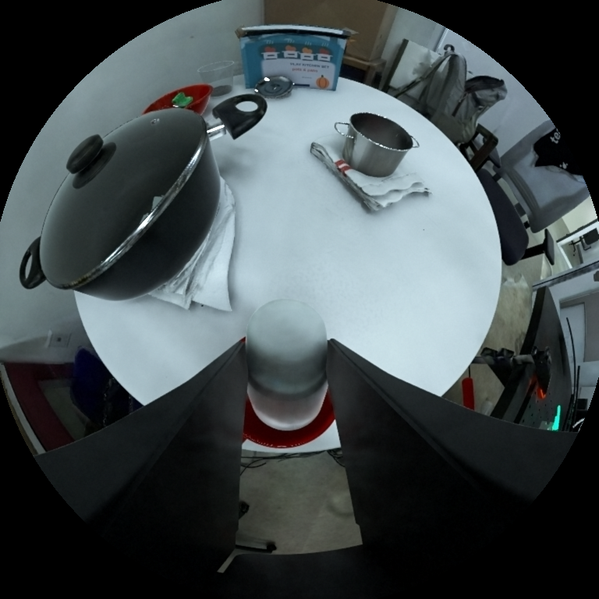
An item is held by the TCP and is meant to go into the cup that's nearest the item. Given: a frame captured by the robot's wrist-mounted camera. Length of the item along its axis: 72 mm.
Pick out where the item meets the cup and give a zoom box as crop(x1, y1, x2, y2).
crop(150, 280, 420, 550)
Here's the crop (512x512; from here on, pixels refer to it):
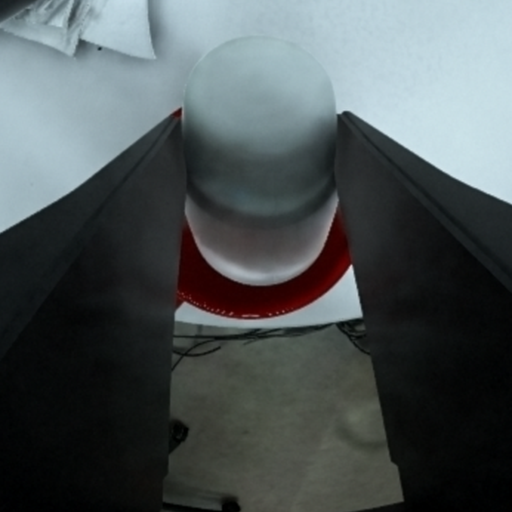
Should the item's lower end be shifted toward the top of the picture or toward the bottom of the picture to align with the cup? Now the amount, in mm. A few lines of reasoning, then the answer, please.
Leading end at [260, 219], cup at [248, 212]
Gap along the axis ≈ 16.0 mm
Pushed straight in, it lands at [259, 209]
Its miss has a component of 3.4 px toward the top of the picture
Scale that way ≈ 2.58 px/mm
Offset = 3.4 / 2.58 = 1.3 mm
Answer: down, 1.3 mm
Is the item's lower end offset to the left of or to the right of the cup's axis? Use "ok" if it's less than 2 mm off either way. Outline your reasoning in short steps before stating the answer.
Leading end at [260, 219], cup at [248, 212]
Gap along the axis ≈ 16.0 mm
Pushed straight in, it lands at [259, 209]
Its miss has a component of 11.5 px to the right
Scale that way ≈ 2.72 px/mm
Offset = 11.5 / 2.72 = 4.2 mm
Answer: right
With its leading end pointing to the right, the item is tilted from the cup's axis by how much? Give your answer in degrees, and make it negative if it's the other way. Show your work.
Leading end at [260, 219]
50 mm back along its center line: [261, 164]
If it were straight, that would be at [264, 272]
The difference has a component of 2.1 px to the left
At about 4.71 px/mm, that's 2.1 / 4.71 = 0.4 mm
Its back end leans asin(0.4 / 50) = 0° that way
Answer: 0
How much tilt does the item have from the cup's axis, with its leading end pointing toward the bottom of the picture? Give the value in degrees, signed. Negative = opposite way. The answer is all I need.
28
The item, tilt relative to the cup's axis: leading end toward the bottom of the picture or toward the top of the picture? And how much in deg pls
down, 28 deg
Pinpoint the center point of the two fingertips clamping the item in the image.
[254, 128]
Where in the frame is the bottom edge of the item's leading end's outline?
[260, 285]
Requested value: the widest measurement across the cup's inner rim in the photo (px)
220 px
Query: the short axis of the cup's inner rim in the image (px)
206 px
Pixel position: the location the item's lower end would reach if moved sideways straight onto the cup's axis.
[247, 222]
